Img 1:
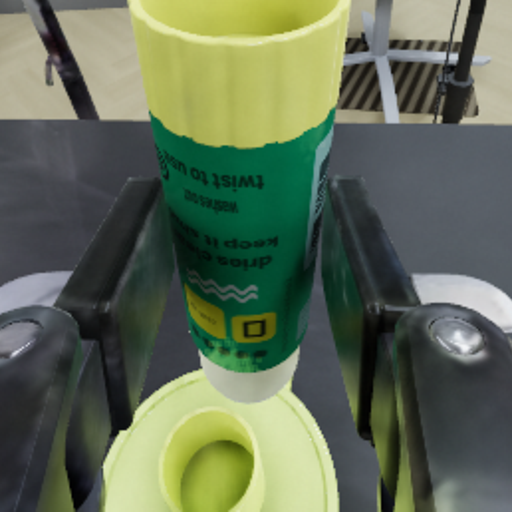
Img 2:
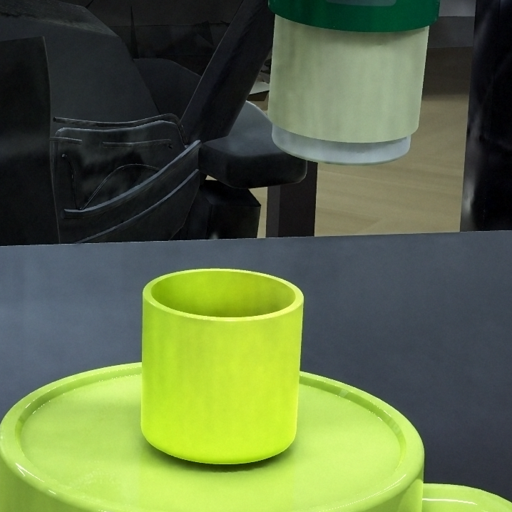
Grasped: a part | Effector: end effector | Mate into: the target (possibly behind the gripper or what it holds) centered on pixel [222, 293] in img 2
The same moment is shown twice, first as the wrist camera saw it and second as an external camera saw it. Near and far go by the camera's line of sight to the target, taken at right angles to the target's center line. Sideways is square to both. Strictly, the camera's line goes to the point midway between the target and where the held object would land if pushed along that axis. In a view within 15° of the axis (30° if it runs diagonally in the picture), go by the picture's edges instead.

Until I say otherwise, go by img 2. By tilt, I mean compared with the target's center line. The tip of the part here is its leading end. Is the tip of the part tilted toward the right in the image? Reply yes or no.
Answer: no

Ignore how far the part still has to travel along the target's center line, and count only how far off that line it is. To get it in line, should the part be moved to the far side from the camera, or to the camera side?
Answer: To the far side from the camera, 8.4 mm.

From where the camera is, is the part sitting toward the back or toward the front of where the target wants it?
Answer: front

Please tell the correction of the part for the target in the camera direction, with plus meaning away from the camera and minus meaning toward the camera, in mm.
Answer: +8.4 mm

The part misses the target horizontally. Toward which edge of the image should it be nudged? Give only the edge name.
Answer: left

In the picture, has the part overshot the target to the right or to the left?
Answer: It has overshot to the right.

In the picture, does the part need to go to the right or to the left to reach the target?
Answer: It needs to go to the left.

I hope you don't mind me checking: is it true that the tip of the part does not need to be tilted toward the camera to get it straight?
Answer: No

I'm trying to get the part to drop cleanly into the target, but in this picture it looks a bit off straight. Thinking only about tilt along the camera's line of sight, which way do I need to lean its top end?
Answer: Away from the camera

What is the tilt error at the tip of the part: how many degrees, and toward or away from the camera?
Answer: 4° away from the camera
